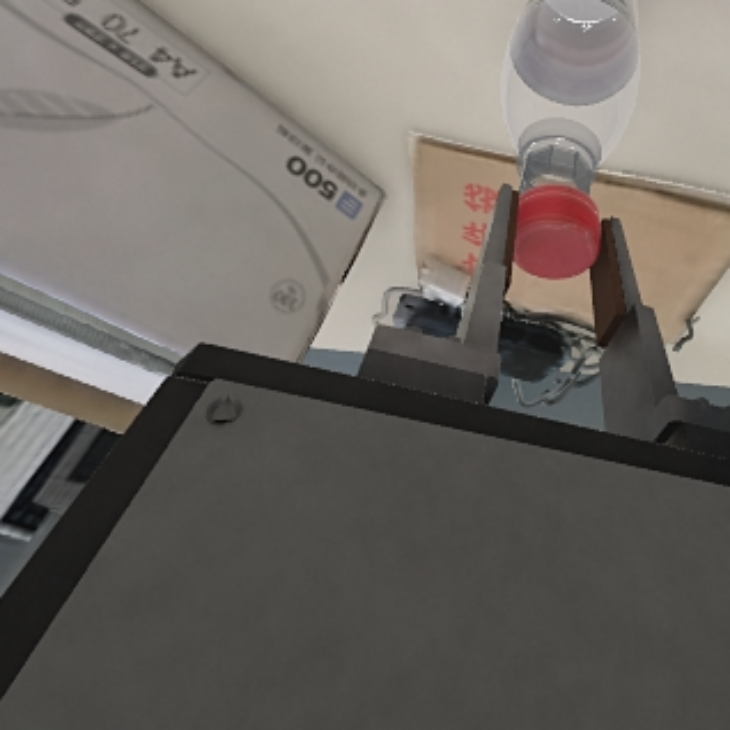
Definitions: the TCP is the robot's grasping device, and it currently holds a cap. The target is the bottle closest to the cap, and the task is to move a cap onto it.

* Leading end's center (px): (555, 216)
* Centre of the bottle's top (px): (552, 197)
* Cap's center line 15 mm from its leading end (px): (553, 246)
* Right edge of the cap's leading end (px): (599, 220)
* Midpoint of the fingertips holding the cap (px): (554, 220)
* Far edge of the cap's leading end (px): (551, 245)
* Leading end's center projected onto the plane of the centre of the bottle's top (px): (557, 205)
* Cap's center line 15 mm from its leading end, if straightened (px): (551, 249)

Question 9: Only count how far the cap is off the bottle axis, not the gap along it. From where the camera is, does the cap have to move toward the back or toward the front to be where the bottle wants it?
front

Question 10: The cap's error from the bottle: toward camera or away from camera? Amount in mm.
Away from camera, 3.9 mm.

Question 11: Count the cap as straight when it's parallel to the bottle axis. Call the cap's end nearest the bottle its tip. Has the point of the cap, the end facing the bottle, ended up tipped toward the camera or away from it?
Away from it
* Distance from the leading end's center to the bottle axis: 0.44 cm
